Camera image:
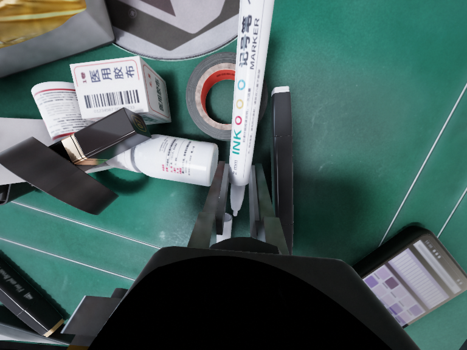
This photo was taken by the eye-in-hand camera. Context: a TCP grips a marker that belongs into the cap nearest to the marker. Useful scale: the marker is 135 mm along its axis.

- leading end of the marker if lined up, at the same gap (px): (224, 208)
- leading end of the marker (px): (235, 215)
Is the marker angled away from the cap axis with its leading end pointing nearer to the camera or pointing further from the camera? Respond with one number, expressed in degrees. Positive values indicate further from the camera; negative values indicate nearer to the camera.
9
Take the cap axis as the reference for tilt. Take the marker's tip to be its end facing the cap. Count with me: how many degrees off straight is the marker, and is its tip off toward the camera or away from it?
9 degrees, away from the camera.
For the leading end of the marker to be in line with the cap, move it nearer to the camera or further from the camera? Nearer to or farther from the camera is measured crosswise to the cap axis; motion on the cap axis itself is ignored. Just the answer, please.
further
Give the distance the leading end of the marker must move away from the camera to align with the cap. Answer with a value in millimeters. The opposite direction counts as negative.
9.9
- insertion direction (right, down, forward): [-0.07, 0.95, 0.30]
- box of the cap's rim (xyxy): [217, 213, 230, 220]
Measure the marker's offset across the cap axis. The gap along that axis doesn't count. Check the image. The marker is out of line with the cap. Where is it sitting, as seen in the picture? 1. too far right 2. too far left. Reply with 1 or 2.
1
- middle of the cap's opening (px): (224, 217)
